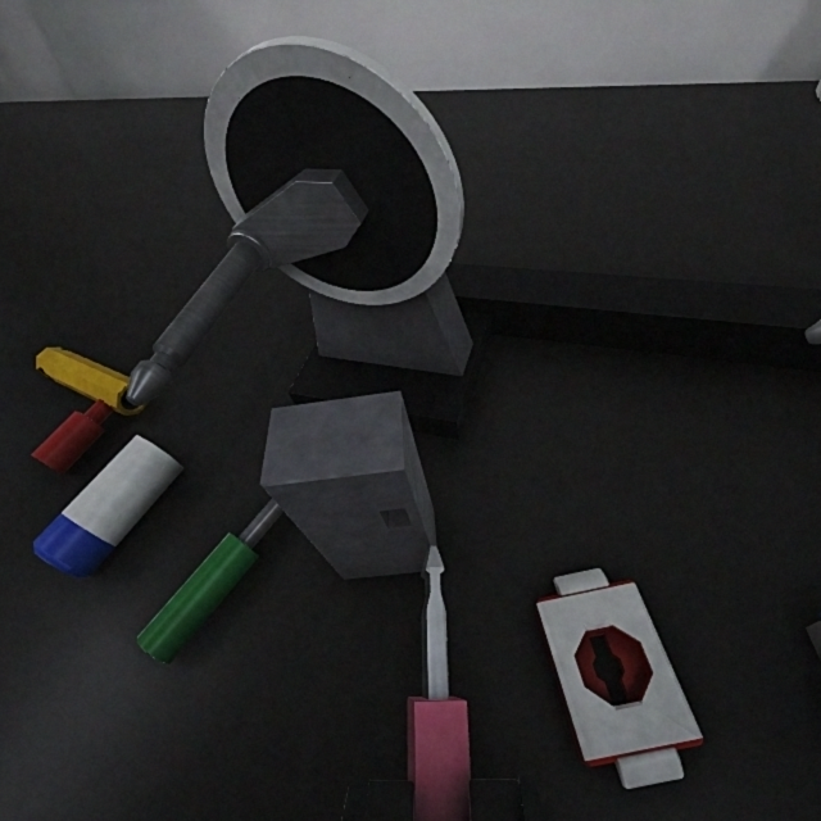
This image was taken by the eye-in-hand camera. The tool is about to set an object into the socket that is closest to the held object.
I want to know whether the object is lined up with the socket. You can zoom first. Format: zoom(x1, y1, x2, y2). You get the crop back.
zoom(320, 440, 570, 690)
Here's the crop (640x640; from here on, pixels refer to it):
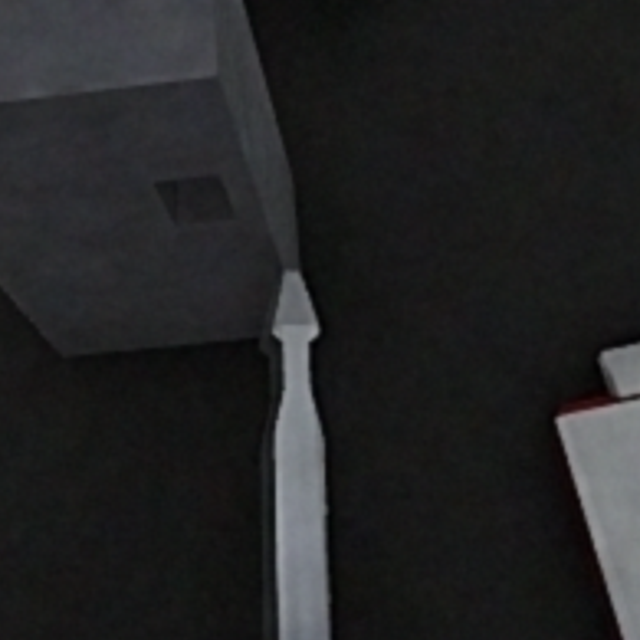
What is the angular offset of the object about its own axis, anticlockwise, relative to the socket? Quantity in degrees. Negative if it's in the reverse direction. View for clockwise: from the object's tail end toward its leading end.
-15
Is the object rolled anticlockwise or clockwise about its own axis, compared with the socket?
Clockwise
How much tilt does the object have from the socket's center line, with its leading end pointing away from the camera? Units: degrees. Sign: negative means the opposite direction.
-8
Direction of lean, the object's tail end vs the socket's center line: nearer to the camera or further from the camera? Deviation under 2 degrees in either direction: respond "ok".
Further
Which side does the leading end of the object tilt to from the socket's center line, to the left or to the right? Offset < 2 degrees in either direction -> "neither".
Right
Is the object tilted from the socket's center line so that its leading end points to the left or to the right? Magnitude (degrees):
Right, 3 degrees
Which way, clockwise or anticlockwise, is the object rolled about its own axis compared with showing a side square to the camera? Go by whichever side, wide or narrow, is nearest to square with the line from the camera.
Clockwise
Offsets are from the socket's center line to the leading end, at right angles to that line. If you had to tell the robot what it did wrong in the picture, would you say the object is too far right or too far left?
I'd say it's too far right.
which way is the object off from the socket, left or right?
right
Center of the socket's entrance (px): [196, 201]
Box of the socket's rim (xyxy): [152, 174, 236, 226]
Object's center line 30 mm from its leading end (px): [295, 595]
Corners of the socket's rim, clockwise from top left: [152, 182], [219, 174], [236, 219], [174, 226]
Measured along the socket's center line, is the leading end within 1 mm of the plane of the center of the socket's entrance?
No
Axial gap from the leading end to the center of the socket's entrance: 9.4 mm
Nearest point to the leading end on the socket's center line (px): [198, 283]
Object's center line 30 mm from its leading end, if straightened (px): [311, 592]
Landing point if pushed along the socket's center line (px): [280, 194]
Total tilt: 9 degrees
